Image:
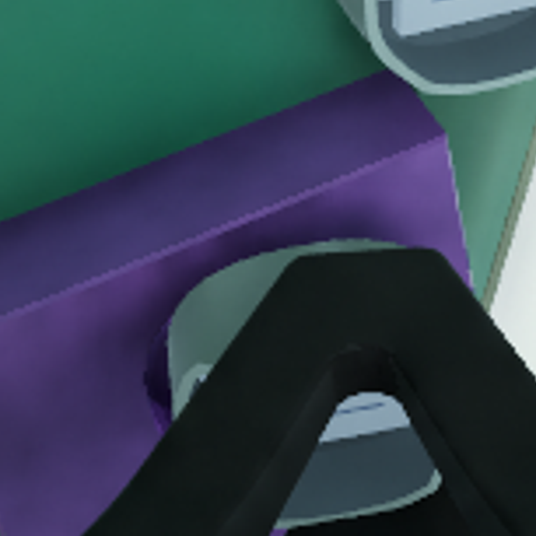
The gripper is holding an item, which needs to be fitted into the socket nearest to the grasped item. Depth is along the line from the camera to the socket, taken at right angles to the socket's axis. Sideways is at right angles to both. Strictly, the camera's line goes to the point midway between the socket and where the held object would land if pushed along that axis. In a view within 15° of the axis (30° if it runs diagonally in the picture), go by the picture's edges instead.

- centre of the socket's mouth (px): (283, 353)
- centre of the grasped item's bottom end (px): (313, 336)
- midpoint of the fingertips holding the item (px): (381, 364)
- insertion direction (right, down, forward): [-0.35, -0.41, 0.84]
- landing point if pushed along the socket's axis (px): (292, 297)

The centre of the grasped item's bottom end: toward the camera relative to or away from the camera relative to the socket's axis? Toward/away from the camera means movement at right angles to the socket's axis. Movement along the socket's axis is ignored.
toward

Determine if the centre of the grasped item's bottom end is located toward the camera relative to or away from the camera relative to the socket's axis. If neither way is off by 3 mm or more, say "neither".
toward

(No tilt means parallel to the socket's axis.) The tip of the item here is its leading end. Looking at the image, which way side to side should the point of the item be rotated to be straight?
Left
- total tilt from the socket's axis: 13.9°
